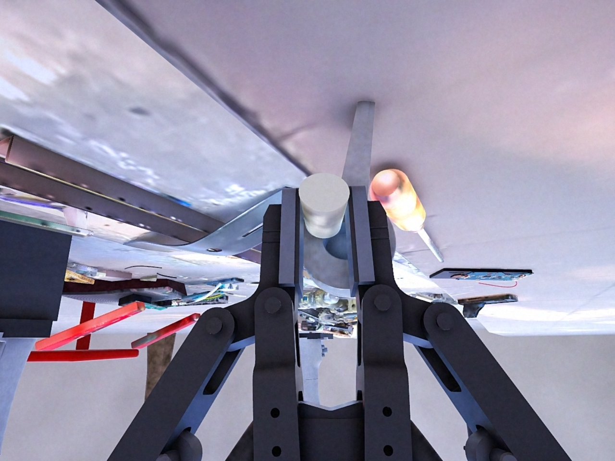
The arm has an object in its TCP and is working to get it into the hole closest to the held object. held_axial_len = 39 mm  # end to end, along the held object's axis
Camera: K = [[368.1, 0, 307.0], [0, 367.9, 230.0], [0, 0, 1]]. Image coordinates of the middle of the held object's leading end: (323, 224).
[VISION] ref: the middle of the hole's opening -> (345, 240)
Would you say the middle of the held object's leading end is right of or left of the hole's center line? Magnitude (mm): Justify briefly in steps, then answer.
Leading end at (323, 224), hole at (345, 240)
Gap along the axis ≈ 2.6 mm
Pushed straight in, it lands at (323, 226)
Its miss has a component of 20.5 px left
Scale that way ≈ 2.19 px/mm
Offset = 20.5 / 2.19 = 9.4 mm
Answer: 9.4 mm left
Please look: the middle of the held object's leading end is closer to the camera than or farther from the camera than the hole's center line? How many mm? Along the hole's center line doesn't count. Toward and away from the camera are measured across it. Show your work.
Leading end at (323, 224), hole at (345, 240)
Gap along the axis ≈ 2.6 mm
Pushed straight in, it lands at (323, 226)
Its miss has a component of 16.8 px farther from the camera
Scale that way ≈ 2.1 px/mm
Offset = 16.8 / 2.1 = 8.0 mm
Answer: 8.0 mm farther
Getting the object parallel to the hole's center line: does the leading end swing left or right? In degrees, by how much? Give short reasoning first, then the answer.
Leading end at (323, 224)
30 mm back along its center line: (324, 200)
If it were straight, that would be at (318, 200)
The difference has a component of 6.1 px right
At about 2.66 px/mm, that's 6.1 / 2.66 = 2.3 mm
Its tail end leans asin(2.3 / 30) = 4° that way, so its leading end points left
Answer: 4 degrees right
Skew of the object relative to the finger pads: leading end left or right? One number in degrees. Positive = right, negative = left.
-1
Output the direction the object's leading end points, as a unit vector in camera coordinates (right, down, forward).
[0.03, 0.28, 0.96]
